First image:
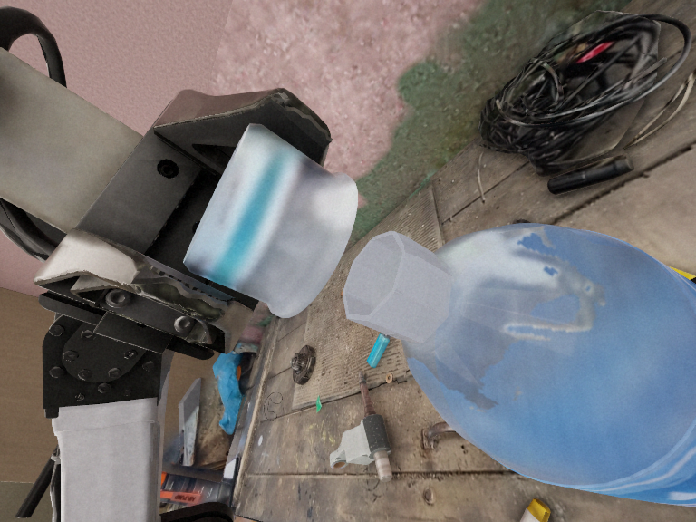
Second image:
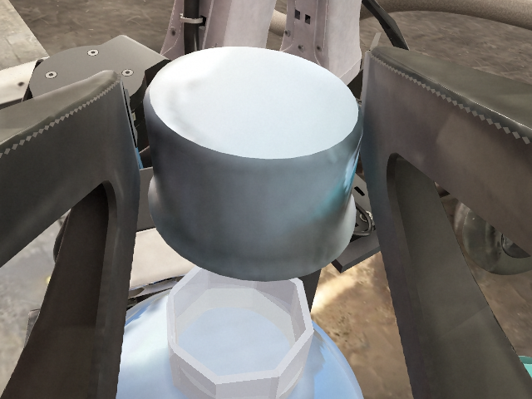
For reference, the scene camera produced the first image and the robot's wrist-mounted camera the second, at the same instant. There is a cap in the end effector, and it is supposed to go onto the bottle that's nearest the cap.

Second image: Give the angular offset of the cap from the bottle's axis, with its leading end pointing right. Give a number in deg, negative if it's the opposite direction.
-1.0

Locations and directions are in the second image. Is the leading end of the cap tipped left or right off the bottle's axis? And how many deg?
left, 1.0°

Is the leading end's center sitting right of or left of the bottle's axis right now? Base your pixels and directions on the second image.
right

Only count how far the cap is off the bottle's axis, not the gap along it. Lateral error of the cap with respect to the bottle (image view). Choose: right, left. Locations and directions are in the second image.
Right

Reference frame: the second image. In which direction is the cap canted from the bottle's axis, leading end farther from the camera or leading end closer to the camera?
closer

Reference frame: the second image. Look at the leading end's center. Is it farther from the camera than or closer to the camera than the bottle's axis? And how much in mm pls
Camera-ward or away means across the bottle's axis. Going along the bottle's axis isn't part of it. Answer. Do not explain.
farther, 7.6 mm

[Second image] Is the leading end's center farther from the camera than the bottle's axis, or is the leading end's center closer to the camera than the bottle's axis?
farther

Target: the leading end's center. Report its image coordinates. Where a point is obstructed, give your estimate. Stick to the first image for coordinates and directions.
x=309, y=244

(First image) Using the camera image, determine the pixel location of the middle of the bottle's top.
x=369, y=275

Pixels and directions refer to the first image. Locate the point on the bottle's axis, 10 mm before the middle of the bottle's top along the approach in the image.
x=340, y=260

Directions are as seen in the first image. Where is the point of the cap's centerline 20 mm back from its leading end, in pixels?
x=219, y=201

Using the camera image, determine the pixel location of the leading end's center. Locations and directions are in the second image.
x=252, y=202

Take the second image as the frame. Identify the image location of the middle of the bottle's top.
x=240, y=312

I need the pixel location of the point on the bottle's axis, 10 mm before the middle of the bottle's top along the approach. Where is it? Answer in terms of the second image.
x=242, y=281

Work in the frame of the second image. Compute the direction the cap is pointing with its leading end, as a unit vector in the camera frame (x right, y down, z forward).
[-0.09, 0.73, 0.68]

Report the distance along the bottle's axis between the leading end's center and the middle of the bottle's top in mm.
21.9 mm

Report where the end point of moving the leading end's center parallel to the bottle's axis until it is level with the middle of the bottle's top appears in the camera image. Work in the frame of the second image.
x=246, y=278

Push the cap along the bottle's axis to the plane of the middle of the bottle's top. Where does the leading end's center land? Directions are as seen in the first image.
x=383, y=280
